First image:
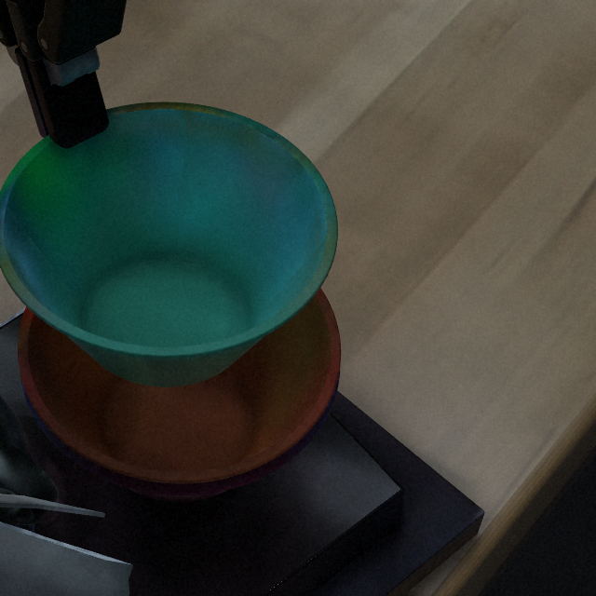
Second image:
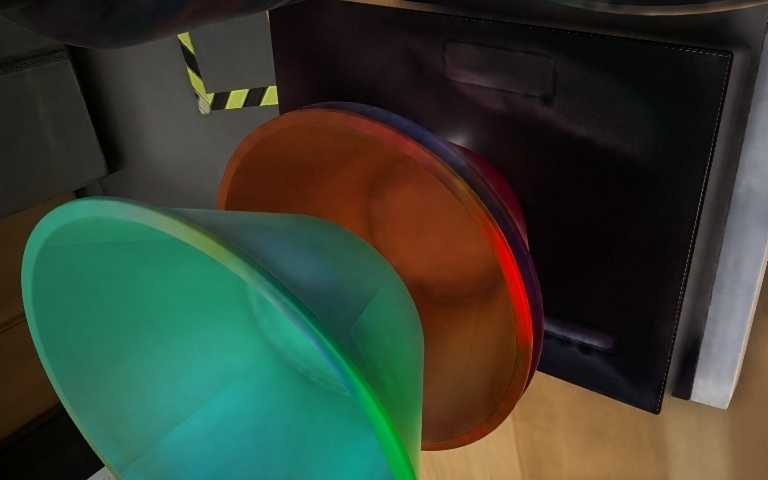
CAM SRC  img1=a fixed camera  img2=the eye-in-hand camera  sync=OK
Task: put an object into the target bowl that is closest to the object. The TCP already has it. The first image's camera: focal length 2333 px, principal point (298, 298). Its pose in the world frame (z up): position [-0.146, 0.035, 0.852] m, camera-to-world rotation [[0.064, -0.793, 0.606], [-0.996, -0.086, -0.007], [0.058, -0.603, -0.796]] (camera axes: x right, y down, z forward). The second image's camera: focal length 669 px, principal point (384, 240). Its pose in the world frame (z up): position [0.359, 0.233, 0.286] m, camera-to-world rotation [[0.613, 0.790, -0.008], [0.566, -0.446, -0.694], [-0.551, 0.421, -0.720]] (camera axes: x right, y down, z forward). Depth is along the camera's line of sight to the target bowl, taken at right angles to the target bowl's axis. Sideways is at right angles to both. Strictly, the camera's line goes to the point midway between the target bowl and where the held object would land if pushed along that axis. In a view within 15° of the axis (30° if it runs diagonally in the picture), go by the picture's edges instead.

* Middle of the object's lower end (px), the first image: (166, 322)
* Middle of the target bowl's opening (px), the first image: (180, 344)
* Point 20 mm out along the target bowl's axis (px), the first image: (181, 312)
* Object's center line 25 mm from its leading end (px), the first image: (166, 278)
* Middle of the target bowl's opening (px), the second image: (352, 294)
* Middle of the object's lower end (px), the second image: (331, 308)
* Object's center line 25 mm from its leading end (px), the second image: (280, 357)
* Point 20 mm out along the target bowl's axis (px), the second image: (312, 326)
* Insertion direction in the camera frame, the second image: [0.55, -0.42, 0.72]
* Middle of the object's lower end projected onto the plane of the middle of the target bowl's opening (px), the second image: (359, 285)
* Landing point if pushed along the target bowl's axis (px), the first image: (165, 345)
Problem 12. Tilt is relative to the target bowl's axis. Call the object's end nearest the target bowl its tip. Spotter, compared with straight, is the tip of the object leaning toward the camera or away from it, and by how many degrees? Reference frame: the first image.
Toward the camera, 3°
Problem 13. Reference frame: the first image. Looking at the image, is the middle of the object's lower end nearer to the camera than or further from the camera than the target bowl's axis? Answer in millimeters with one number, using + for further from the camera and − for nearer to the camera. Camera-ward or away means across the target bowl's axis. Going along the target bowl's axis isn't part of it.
-0.5
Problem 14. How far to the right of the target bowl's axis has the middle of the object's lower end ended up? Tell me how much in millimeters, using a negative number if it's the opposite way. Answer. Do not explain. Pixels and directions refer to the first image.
-5.4
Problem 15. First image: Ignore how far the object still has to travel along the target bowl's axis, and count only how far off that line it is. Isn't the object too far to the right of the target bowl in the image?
No
